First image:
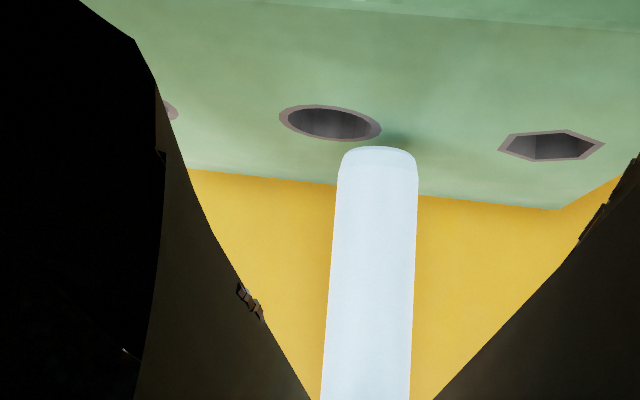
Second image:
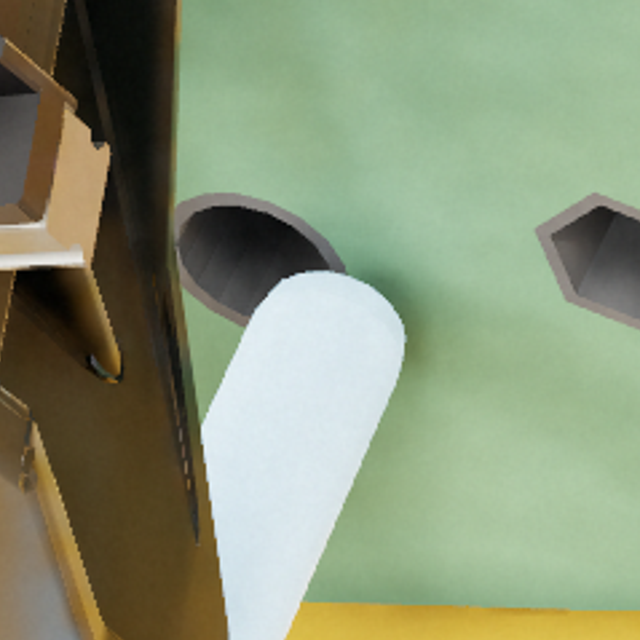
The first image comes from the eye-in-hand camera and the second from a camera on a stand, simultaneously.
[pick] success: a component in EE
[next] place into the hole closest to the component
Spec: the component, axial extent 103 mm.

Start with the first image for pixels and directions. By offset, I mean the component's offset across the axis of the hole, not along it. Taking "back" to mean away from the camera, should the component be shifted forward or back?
forward
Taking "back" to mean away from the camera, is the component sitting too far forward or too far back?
too far back
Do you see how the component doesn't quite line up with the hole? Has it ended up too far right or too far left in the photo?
It's ended up too far right.
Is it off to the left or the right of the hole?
right
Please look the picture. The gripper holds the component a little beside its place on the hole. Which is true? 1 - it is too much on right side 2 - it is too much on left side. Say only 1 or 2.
1
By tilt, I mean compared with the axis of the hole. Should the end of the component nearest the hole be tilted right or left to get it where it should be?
right
